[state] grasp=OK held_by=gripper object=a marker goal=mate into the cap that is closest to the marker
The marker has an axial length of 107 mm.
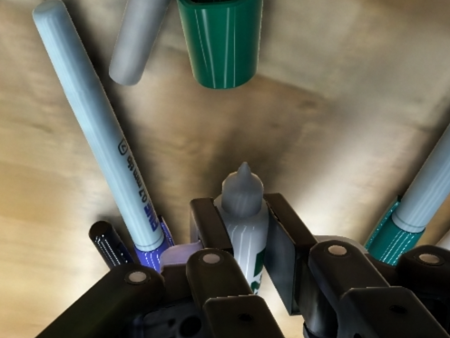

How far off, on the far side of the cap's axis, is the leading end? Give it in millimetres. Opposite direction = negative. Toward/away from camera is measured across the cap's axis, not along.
-2.4
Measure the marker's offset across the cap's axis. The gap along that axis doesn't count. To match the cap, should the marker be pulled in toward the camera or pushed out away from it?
Pushed out
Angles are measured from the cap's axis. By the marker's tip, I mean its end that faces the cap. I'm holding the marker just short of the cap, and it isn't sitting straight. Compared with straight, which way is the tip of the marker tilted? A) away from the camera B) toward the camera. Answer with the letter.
A
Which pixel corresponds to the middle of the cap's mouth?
(224, 71)
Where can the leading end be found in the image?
(245, 162)
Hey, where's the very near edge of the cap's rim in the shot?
(225, 87)
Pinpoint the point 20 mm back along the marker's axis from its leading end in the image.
(239, 218)
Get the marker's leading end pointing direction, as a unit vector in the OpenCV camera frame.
[-0.06, -0.81, -0.59]
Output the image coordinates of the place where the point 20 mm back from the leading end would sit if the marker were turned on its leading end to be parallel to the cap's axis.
(246, 209)
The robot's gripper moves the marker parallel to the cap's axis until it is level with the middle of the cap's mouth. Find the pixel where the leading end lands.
(242, 74)
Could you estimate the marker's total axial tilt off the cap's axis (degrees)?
12.9
